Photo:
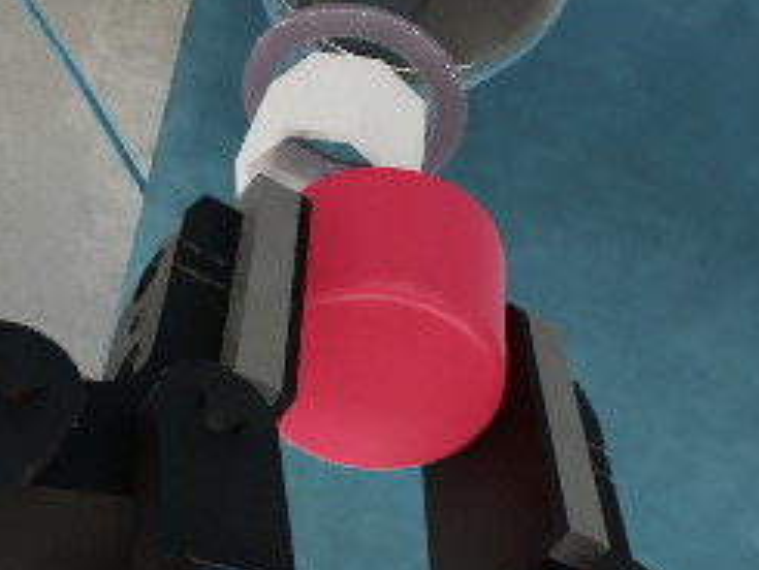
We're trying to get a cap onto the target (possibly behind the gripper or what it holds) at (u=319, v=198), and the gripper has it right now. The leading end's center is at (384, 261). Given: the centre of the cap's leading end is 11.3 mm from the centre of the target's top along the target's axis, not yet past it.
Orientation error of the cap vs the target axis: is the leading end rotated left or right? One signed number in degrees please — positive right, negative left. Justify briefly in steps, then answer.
Leading end at (384, 261)
20 mm back along its center line: (373, 384)
If it were straight, that would be at (352, 383)
The difference has a component of 20.1 px right
At about 8.8 px/mm, that's 20.1 / 8.8 = 2.3 mm
Its back end leans asin(2.3 / 20) = 7° that way, so its leading end points left
=> -7
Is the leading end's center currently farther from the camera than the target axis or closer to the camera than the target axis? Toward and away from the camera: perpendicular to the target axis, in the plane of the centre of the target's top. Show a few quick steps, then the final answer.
Leading end at (384, 261), target at (319, 198)
Gap along the axis ≈ 11.3 mm
Pushed straight on, it lands at (400, 202)
Its miss has a component of 20.5 px closer to the camera
Scale that way ≈ 5.63 px/mm
Offset = 20.5 / 5.63 = 3.6 mm
=> Closer
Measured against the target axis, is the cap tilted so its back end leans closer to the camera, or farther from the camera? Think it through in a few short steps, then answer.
Leading end at (384, 261)
20 mm back along its center line: (373, 384)
If it were straight, that would be at (352, 383)
The difference has a component of 5.0 px closer to the camera
At about 6.11 px/mm, that's 5.0 / 6.11 = 0.8 mm
Its back end leans asin(0.8 / 20) = 2° that way, so its leading end points farther from the camera
=> Closer
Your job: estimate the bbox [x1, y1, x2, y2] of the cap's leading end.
[266, 166, 503, 348]
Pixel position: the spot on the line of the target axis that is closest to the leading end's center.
(299, 257)
